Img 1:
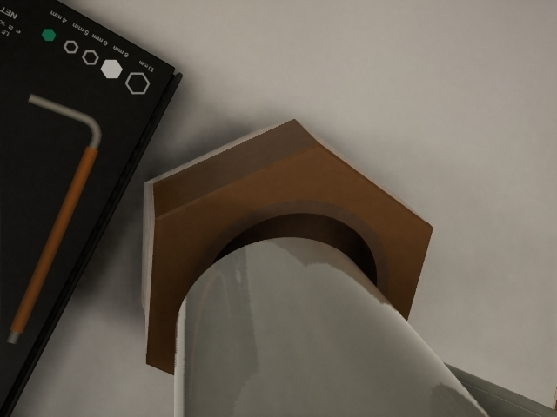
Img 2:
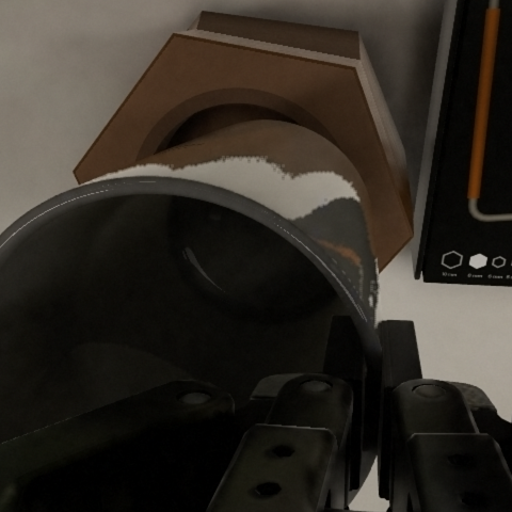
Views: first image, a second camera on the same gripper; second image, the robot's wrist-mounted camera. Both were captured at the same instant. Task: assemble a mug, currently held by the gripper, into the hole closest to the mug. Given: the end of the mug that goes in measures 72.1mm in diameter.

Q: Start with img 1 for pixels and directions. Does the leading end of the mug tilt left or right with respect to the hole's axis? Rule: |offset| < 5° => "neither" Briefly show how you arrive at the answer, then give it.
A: Leading end at (276, 325)
30 mm back along its center line: (299, 386)
If it were straight, that would be at (299, 385)
The difference has a component of 0.3 px left
At about 3.36 px/mm, that's 0.3 / 3.36 = 0.1 mm
Its back end leans asin(0.1 / 30) = 0° that way
So: neither

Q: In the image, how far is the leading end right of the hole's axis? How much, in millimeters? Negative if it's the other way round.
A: -9.5

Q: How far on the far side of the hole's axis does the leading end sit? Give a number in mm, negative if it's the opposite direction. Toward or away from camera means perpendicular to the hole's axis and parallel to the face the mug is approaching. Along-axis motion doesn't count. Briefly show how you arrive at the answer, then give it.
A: Img 1: leading end at (276, 325), hole at (291, 295)
Img 2: leading end at (269, 224), hole at (242, 204)
Let g be the gap along the axis, d the offset away from img 1's camera, and s the offset to the right in img 1
s ≈ -9.5 mm
In img 1 it looks 7.2 mm out along the axis: 0.59 g + 0.8 d + 0.03 s = 7.2
In img 2 it looks 11.2 mm across the axis (right is positive): -1.0 d - 0.07 s = 11.2
Solving: g = 27.0 mm, d = -10.5 mm
So: -10.5
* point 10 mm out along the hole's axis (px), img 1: (298, 309)
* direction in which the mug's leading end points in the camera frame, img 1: [-0.23, -0.41, 0.88]
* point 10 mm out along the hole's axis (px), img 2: (237, 210)
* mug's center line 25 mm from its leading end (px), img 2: (256, 245)
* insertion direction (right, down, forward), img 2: [0.07, -0.33, 0.94]
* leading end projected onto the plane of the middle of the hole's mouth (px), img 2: (280, 205)
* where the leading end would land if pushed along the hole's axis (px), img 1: (261, 284)
